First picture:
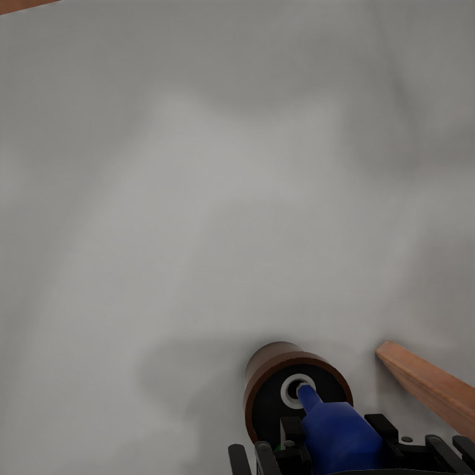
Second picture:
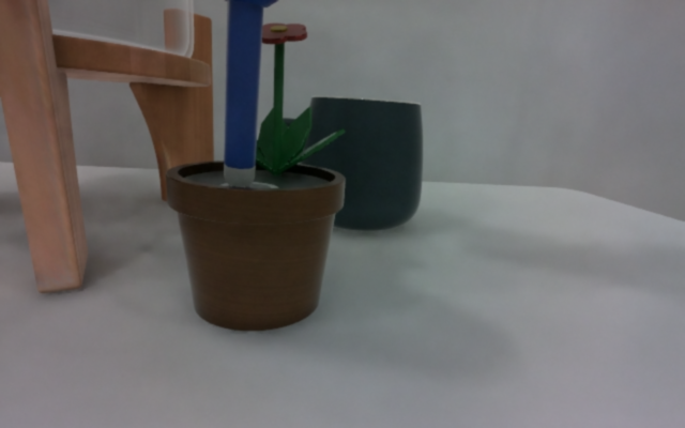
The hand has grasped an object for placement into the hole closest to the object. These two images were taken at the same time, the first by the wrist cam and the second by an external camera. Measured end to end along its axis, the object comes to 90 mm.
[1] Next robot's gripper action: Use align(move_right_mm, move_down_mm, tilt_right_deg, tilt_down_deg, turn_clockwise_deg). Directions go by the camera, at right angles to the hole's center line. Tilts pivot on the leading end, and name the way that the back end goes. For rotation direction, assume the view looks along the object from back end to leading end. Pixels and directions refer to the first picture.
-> align(-2.9, 1.7, 5, 6, 0)
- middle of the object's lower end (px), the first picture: [303, 389]
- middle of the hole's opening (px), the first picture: [298, 391]
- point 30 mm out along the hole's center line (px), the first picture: [313, 415]
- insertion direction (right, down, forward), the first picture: [-0.13, -0.06, 0.99]
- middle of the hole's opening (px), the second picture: [248, 187]
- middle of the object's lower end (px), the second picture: [239, 183]
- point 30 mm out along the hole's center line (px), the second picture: [248, 102]
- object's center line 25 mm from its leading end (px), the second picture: [241, 113]
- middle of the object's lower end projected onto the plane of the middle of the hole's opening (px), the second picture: [239, 187]
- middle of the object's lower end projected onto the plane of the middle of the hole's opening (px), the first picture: [303, 388]
